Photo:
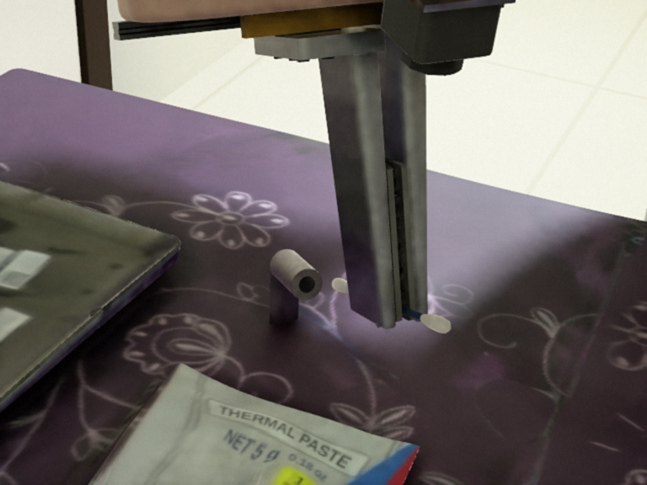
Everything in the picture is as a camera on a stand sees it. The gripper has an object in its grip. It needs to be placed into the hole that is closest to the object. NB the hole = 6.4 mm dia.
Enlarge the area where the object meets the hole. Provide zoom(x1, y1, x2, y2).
zoom(270, 220, 370, 320)
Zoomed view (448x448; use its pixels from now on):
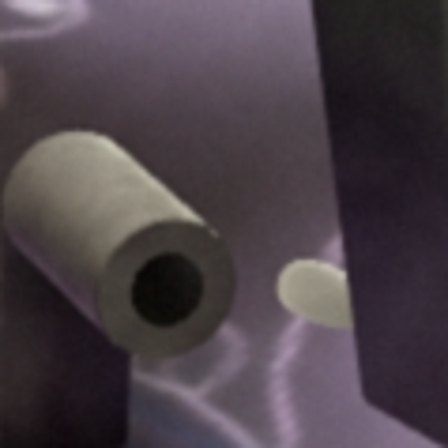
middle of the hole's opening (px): (167, 289)
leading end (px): (289, 281)
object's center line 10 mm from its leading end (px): (342, 302)
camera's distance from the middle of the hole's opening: 42.0 cm
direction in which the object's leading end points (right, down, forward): [-0.40, -0.13, 0.91]
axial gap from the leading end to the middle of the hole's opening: 16.6 mm
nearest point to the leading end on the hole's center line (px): (237, 355)
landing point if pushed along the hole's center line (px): (217, 218)
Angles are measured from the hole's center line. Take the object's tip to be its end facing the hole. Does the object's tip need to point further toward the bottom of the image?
No
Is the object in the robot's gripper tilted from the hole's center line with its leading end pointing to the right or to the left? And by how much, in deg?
3 degrees left
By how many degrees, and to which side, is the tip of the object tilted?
3° to the left
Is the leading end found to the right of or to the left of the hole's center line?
right
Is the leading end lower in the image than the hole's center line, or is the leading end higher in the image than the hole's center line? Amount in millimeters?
5.7 mm higher
